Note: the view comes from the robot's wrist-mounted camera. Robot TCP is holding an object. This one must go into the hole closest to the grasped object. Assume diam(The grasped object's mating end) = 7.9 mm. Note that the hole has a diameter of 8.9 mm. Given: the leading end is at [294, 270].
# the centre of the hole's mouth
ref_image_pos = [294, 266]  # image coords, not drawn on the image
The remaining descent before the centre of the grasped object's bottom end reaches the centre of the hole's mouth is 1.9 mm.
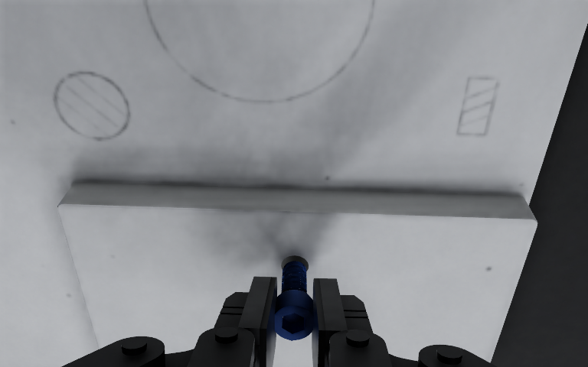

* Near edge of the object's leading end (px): [295, 259]
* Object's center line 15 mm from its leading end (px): [294, 296]
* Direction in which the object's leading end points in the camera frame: [0.01, -0.39, 0.92]
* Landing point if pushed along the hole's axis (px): [294, 266]
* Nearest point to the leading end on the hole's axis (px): [294, 270]
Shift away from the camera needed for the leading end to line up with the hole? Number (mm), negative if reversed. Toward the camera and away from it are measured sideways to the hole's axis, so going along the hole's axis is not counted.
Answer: -0.1
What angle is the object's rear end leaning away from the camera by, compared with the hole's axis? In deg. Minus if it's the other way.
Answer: -11
